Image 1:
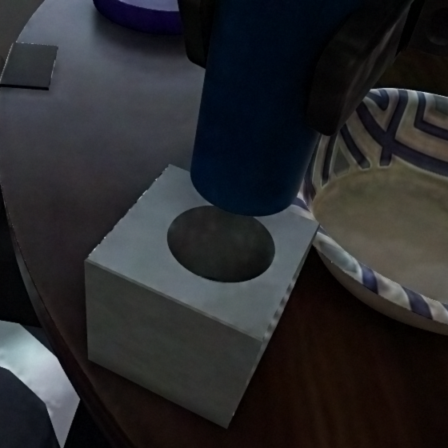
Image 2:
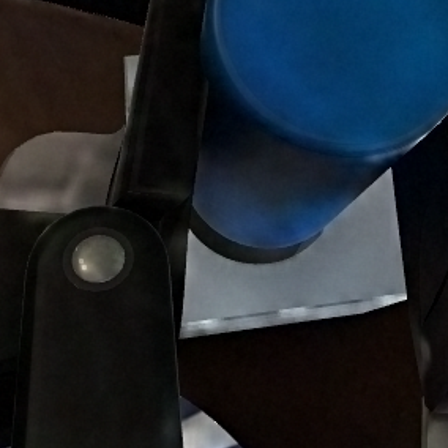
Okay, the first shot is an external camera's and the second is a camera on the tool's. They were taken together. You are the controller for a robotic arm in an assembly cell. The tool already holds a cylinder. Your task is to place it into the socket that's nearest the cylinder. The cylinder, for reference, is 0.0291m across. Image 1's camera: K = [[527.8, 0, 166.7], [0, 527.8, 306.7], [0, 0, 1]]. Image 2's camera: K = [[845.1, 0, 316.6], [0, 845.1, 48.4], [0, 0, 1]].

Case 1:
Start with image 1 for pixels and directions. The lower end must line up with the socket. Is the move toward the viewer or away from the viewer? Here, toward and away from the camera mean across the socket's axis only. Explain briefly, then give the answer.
Image 1: lower end at [243, 181], socket at [221, 241]
Image 2: lower end at [266, 162], socket at [257, 179]
Let g be the gap along the axis, d the offset away from image 1's camera, and s the offset to the right in image 1
s ≈ 2.0 mm
In image 1 it looks 16.9 mm out along the axis: 0.73 g + 0.68 d - 0.01 s = 16.9
In image 2 it looks 3.1 mm out along the axis: 0.25 g - 0.62 d - 0.74 s = 3.1
Solving: g = 21.9 mm, d = 1.4 mm
=> Toward

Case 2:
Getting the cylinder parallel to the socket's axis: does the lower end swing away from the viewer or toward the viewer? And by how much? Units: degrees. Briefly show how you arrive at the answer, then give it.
If it were straight, the cylinder would be seen about 54° from end-on
It's seen about 53° from end-on
Its top leans 54 - 53 = 1° toward the viewer, so its lower end points away from the viewer
=> 1° toward

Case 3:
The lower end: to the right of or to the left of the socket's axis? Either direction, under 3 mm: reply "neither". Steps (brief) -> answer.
Lower end at [243, 181], socket at [221, 241]
Gap along the axis ≈ 21.7 mm
Pushed straight in, it lands at [228, 239]
Its miss has a component of 6.8 px to the right
Scale that way ≈ 3.37 px/mm
Offset = 6.8 / 3.37 = 2.0 mm
=> neither
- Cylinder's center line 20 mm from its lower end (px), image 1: [261, 113]
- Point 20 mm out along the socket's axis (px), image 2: [272, 153]
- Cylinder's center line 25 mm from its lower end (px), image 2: [290, 118]
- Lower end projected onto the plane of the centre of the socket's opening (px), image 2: [250, 189]
